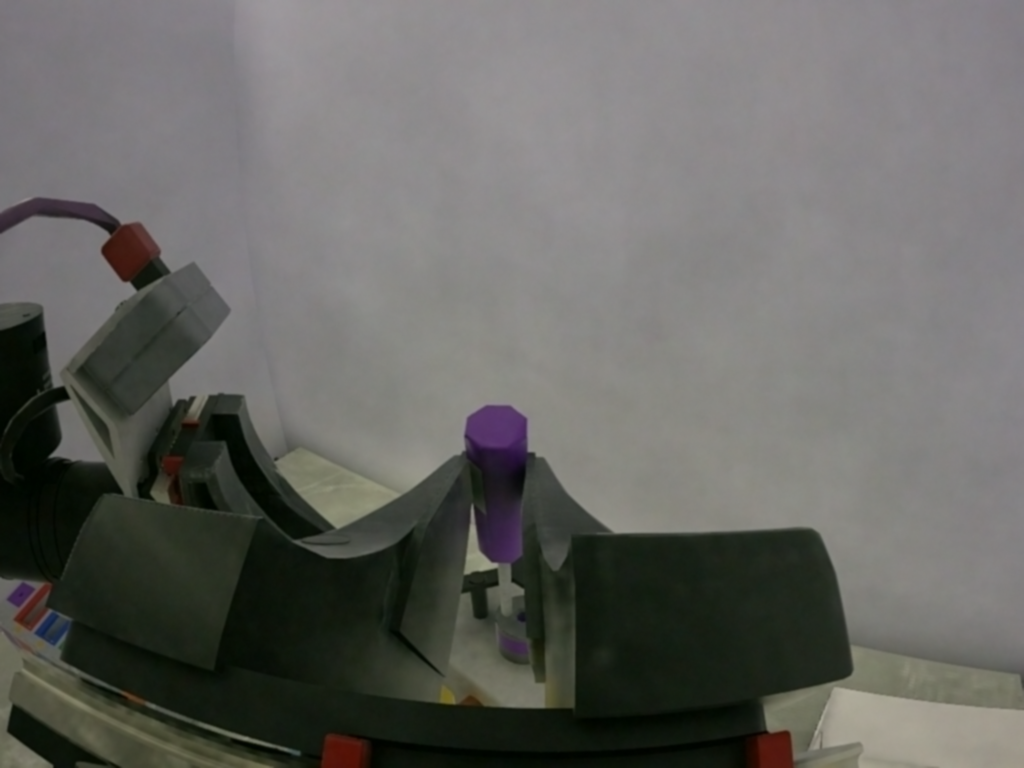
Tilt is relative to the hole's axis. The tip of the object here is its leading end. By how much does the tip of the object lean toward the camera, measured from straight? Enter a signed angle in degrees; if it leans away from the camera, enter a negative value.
-17.7°
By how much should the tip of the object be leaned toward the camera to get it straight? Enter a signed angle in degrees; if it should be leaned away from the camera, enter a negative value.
17.7°
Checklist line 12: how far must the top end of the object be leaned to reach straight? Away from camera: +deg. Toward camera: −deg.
17.7°
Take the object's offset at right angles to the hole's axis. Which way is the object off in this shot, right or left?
It's off to the left.
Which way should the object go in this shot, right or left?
It should go right.
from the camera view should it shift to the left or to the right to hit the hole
to the right
